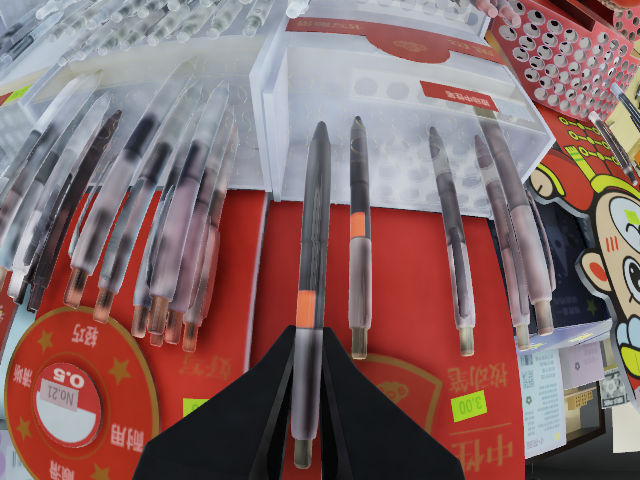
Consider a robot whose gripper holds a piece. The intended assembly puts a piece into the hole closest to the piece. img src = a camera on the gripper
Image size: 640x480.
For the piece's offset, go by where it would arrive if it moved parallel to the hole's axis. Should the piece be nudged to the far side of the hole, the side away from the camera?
No

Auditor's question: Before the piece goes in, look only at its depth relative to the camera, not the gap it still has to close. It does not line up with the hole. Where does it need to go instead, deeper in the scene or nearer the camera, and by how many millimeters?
Nearer the camera, 2.9 mm

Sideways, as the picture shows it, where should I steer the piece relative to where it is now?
Further right

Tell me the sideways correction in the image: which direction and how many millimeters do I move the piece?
Right, 4.7 mm

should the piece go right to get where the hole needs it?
yes

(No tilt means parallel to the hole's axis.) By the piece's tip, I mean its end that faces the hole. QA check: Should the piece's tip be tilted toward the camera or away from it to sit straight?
The tip should be tilted 14° away from the camera.

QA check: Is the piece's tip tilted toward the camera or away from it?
The tip is tilted 14° toward the camera.

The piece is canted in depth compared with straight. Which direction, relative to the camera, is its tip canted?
Toward the camera
